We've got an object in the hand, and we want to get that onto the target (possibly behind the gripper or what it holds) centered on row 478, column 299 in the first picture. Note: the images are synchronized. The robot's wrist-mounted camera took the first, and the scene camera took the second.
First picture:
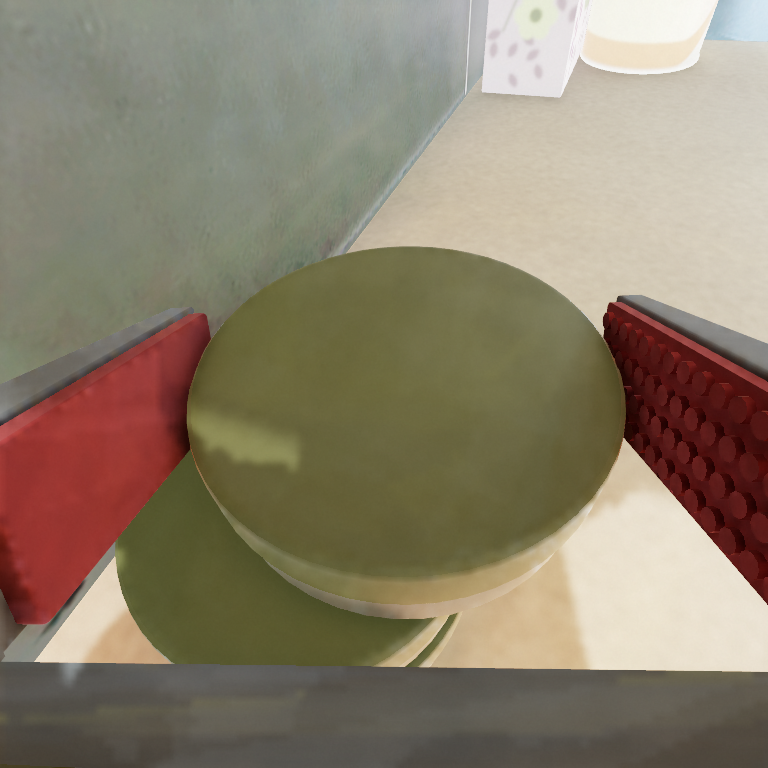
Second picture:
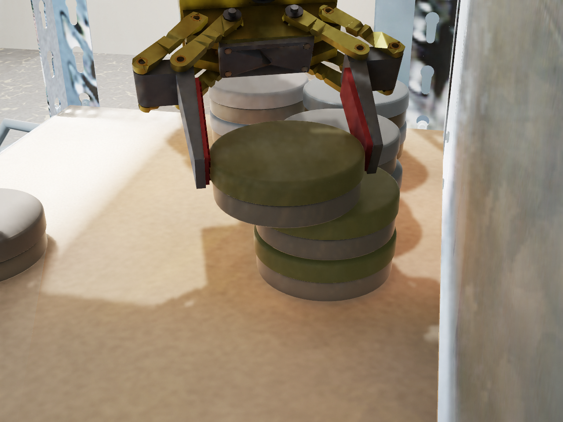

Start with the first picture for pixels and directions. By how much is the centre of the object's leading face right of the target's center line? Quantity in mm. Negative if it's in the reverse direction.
24
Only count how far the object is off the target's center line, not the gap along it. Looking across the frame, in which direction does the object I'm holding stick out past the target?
To the right.
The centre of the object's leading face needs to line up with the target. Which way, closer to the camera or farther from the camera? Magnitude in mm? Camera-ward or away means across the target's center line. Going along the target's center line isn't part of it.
closer, 3 mm
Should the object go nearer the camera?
Yes
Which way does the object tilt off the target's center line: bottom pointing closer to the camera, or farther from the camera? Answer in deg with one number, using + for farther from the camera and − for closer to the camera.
-1
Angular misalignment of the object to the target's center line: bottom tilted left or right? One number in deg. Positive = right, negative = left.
-1
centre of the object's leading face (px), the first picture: [403, 438]
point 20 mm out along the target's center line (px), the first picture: [277, 424]
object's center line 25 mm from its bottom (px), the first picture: [400, 360]
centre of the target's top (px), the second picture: [325, 184]
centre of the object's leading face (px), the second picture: [287, 192]
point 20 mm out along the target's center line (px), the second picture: [326, 149]
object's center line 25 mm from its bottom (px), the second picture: [286, 148]
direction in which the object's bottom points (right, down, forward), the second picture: [0.02, 0.87, 0.49]
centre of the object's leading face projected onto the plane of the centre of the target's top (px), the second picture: [287, 194]
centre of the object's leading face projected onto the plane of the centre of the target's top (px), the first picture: [403, 442]
